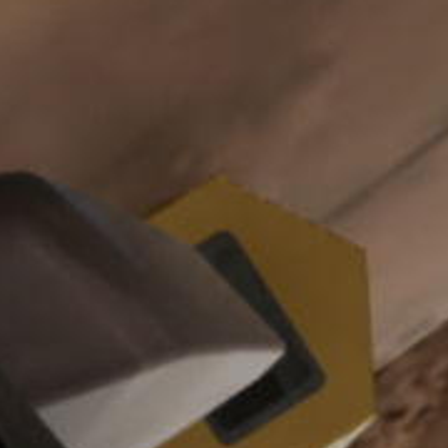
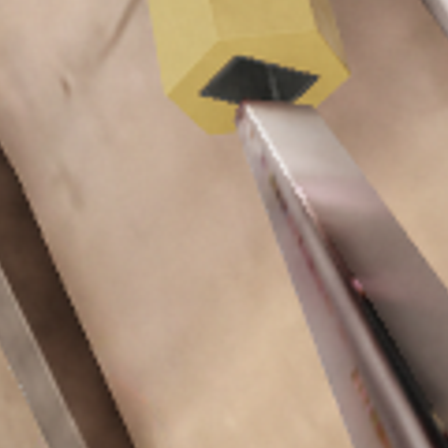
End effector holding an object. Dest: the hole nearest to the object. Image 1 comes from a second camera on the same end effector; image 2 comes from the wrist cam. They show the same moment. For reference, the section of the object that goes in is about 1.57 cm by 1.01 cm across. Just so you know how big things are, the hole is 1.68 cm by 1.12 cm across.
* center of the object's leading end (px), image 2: (272, 110)
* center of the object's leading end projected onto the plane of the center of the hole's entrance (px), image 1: (218, 320)
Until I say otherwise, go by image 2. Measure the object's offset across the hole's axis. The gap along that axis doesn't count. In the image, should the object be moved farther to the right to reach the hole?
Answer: No
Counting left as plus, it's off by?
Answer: -1.2 mm
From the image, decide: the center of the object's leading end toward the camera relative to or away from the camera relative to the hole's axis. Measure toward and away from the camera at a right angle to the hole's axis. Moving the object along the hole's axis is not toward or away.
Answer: away
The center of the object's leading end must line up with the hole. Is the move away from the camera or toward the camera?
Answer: toward
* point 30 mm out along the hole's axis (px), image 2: (294, 231)
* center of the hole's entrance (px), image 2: (259, 85)
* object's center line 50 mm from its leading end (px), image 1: (114, 337)
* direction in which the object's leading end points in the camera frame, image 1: [0.22, 0.02, 0.98]
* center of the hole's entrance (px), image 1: (226, 336)
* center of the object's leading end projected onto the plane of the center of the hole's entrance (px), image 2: (266, 88)
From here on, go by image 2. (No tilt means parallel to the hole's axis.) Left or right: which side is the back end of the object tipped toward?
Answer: Right
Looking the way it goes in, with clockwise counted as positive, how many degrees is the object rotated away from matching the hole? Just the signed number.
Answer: -11
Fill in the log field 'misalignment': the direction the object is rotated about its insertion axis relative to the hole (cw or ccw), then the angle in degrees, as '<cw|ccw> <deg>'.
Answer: ccw 11
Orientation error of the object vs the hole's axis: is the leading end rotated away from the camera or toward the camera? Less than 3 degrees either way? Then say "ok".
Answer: away
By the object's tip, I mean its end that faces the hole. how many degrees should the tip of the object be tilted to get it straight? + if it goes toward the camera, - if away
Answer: +15°
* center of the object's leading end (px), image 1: (221, 312)
